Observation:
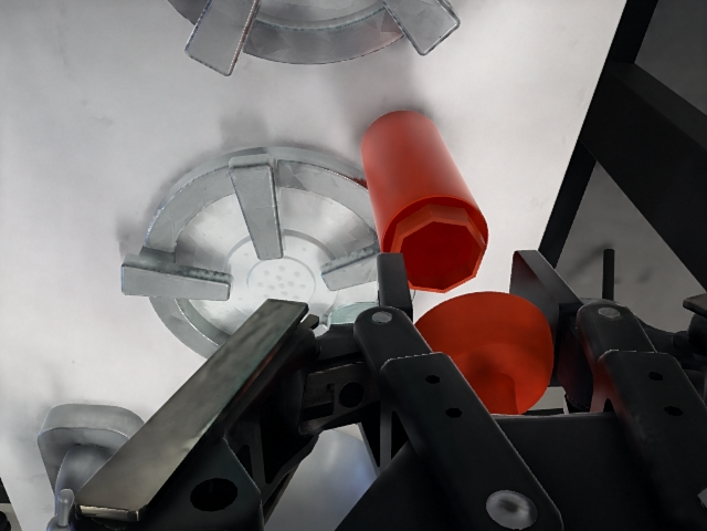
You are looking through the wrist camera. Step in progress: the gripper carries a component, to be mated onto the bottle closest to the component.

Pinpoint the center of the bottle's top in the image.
(438, 257)

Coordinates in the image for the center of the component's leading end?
(475, 346)

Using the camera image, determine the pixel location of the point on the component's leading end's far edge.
(487, 393)

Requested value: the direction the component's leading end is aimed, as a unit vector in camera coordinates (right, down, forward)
[-0.03, -0.60, 0.80]

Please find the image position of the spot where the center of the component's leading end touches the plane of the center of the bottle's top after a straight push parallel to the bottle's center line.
(446, 242)

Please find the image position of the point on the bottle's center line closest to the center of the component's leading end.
(465, 363)

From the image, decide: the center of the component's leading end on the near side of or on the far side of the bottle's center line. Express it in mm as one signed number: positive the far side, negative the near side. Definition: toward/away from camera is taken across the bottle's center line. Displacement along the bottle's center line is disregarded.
-4.8

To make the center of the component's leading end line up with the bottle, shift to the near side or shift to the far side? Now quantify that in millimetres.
Far side, 4.8 mm
